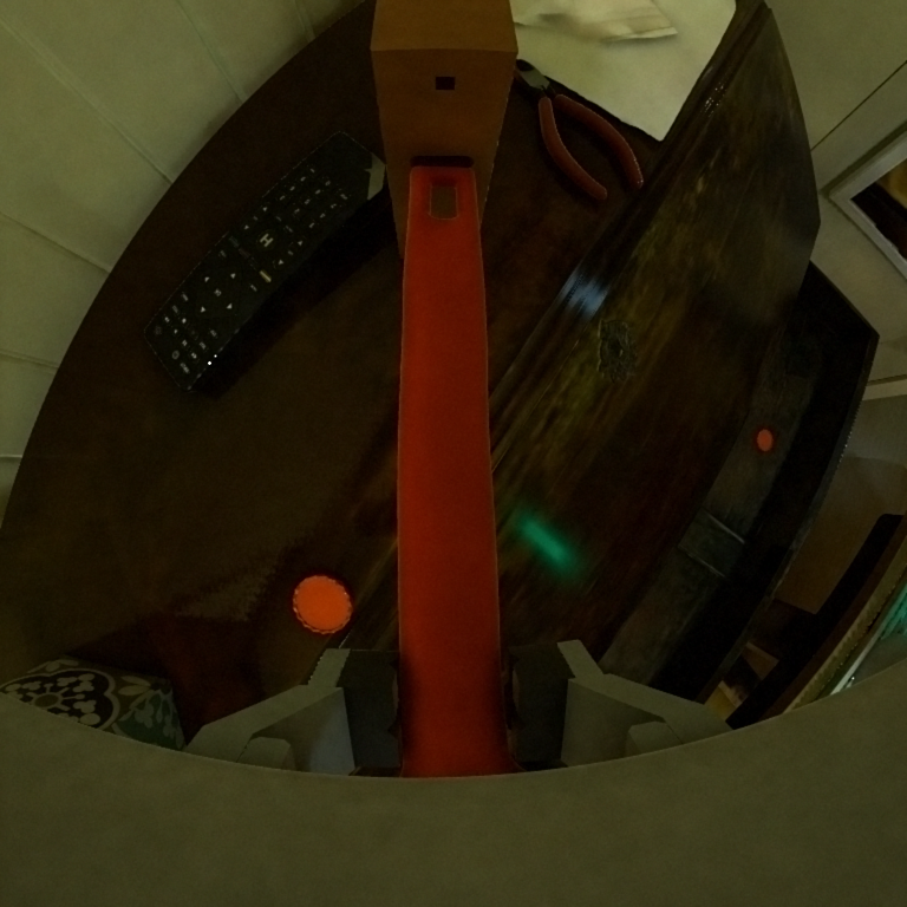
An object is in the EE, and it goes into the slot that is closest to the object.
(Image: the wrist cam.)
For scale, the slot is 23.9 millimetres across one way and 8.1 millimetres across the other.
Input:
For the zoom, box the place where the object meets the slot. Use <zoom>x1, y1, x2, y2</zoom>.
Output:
<zoom>290, 120, 610, 440</zoom>
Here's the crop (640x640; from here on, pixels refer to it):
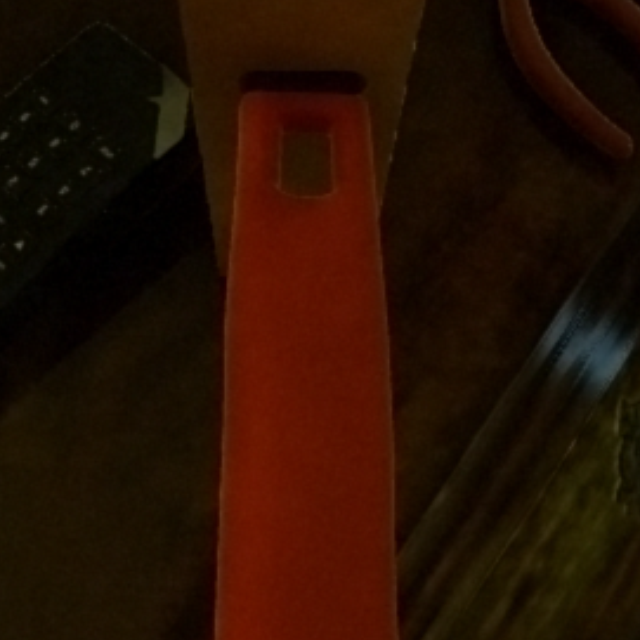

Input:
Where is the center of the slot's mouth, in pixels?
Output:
x=302, y=83

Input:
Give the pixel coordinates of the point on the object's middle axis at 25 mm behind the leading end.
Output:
x=306, y=181

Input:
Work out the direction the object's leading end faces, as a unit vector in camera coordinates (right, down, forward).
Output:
[-0.03, -0.92, 0.40]

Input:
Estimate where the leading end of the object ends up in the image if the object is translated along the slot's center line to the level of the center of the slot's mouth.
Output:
x=303, y=69

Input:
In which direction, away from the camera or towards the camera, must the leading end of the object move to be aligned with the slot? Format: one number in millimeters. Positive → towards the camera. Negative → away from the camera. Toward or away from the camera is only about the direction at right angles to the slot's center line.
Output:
-4

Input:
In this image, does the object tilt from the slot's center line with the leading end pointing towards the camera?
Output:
No

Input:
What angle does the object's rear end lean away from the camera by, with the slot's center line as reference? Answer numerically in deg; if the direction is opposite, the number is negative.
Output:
-22

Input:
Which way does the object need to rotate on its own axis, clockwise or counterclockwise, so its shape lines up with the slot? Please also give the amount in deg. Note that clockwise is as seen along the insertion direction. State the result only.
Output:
2° counterclockwise

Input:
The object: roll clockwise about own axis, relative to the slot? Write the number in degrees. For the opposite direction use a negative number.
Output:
+2
